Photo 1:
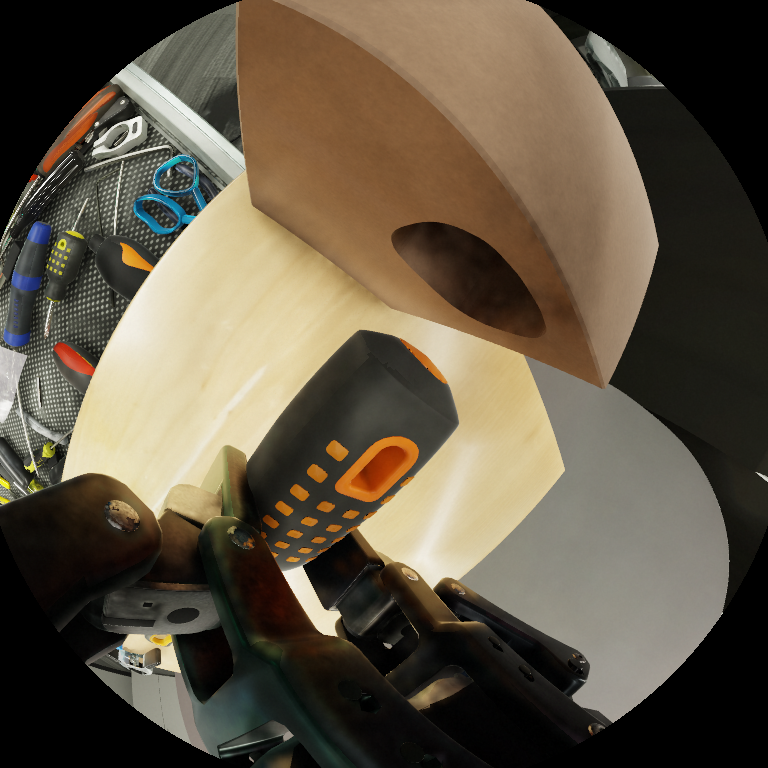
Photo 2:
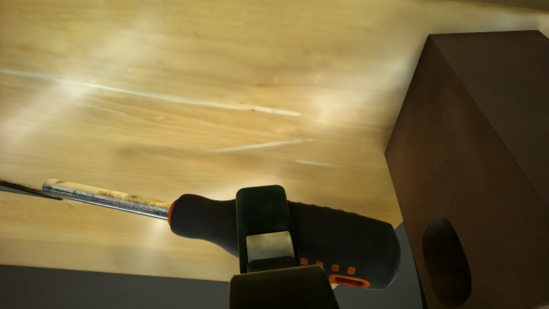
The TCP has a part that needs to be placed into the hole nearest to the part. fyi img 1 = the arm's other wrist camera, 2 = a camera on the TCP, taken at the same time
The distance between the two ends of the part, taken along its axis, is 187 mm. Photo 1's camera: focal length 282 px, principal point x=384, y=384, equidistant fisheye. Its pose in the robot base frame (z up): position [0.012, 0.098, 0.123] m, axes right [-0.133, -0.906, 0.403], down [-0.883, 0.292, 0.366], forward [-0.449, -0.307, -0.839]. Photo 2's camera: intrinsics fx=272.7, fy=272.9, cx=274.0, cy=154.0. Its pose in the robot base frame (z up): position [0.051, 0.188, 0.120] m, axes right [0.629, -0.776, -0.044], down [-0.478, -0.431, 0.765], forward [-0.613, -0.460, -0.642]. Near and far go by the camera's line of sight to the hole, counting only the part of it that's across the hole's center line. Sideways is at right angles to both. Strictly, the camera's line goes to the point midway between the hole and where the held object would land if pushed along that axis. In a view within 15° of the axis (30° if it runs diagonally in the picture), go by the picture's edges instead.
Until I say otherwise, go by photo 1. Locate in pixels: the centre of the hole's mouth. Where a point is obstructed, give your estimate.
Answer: x=465, y=283
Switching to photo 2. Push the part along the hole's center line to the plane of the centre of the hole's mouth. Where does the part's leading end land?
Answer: x=438, y=259
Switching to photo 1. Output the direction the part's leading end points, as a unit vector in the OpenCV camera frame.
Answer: [0.66, -0.72, -0.22]
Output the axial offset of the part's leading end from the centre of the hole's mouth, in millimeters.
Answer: 16.7 mm
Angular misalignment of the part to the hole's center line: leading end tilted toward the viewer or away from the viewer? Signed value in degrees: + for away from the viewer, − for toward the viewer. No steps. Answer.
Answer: -8
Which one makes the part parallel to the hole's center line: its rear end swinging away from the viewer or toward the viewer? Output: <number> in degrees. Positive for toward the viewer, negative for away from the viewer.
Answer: +8
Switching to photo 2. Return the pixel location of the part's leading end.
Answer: x=398, y=259
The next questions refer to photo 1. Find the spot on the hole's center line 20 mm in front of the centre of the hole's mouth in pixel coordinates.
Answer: x=410, y=362
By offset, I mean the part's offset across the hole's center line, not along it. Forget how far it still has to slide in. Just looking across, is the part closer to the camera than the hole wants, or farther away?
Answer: farther away
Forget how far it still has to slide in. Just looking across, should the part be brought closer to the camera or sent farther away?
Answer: closer
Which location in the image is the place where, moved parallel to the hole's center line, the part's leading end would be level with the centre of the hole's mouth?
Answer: x=470, y=294
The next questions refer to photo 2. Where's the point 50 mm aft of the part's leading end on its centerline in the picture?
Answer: x=287, y=236
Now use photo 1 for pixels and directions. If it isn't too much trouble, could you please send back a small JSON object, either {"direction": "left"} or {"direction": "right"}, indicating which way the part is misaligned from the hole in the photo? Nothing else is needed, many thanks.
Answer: {"direction": "right"}
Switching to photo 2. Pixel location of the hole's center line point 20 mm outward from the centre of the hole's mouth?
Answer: x=394, y=259
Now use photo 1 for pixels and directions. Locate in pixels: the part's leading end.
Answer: x=427, y=356
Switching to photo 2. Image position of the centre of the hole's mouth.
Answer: x=442, y=260
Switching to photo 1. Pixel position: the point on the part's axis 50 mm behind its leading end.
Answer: x=295, y=496
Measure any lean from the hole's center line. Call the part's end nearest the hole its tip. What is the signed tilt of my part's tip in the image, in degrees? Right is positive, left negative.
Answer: 7°
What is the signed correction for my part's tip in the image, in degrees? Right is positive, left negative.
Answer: -7°
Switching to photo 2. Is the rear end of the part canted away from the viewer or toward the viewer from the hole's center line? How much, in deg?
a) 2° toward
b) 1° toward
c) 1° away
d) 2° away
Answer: d
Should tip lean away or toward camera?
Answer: away
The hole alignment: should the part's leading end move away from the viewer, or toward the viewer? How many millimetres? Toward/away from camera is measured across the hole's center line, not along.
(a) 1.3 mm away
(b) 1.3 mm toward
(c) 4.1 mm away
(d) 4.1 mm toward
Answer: d
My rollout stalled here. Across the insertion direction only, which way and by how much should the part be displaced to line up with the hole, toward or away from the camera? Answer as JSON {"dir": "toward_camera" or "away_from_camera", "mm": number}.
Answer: {"dir": "toward_camera", "mm": 4.1}
